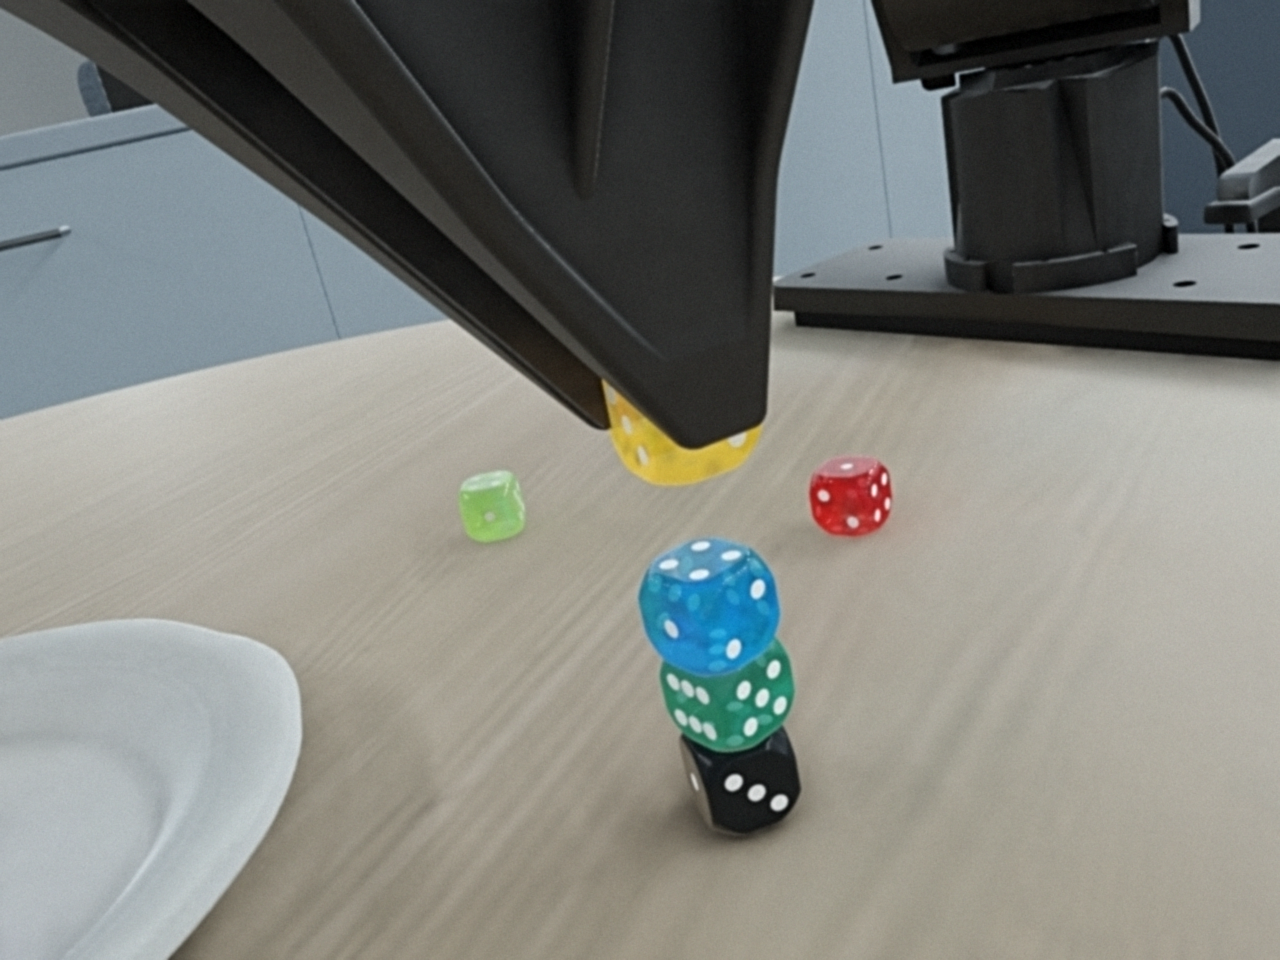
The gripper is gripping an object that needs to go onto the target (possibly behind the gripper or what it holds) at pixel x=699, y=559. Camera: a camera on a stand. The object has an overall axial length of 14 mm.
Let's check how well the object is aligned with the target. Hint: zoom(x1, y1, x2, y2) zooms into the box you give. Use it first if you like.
zoom(550, 410, 890, 750)
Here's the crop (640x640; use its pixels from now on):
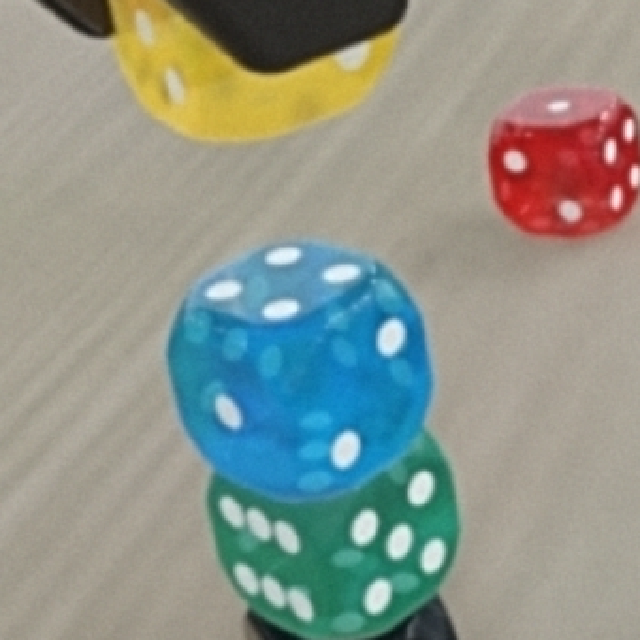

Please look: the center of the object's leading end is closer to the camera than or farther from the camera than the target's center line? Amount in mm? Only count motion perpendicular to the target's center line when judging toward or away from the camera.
closer, 11.0 mm

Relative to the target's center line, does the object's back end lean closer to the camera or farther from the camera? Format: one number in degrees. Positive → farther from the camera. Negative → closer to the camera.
-0.3

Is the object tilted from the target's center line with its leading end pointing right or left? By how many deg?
left, 0.9 degrees

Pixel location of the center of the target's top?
x=282, y=281

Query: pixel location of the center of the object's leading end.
x=264, y=99

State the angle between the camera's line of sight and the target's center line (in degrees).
64.3 degrees

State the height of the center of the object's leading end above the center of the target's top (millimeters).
17.9 mm

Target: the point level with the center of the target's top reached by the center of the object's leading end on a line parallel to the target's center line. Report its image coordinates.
x=314, y=349
